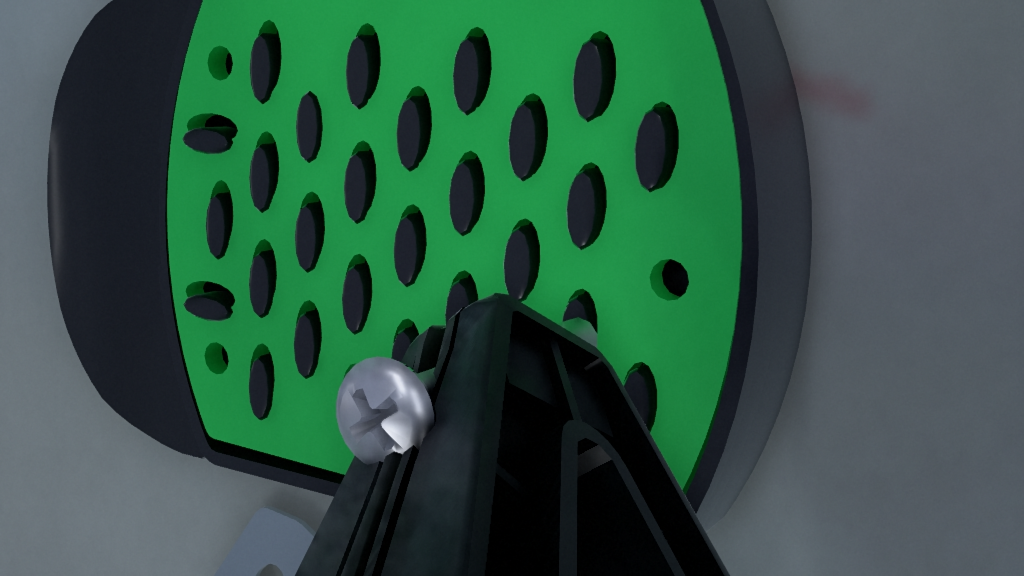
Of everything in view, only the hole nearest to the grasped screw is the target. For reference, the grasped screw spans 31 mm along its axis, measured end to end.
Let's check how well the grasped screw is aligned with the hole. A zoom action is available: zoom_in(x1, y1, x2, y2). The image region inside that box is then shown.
zoom_in(350, 80, 760, 490)
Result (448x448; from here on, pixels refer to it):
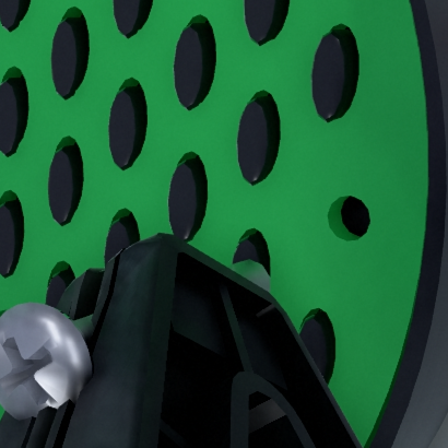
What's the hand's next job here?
Move the grasped screw 3 mm toward the top of the picture and 2 mm toward the viewer. Then slide it straight in.
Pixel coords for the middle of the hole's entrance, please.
[348, 218]
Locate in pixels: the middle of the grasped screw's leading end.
[249, 282]
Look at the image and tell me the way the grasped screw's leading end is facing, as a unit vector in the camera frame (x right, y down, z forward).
[0.49, -0.14, 0.86]
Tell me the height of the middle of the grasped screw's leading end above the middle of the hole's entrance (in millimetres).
20
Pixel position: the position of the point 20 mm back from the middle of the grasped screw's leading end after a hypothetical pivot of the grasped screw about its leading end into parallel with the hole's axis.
[115, 330]
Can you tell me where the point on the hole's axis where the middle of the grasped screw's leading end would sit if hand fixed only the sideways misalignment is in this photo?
[254, 246]
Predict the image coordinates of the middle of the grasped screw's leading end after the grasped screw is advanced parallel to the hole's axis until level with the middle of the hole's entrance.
[343, 249]
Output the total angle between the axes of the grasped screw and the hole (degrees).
1
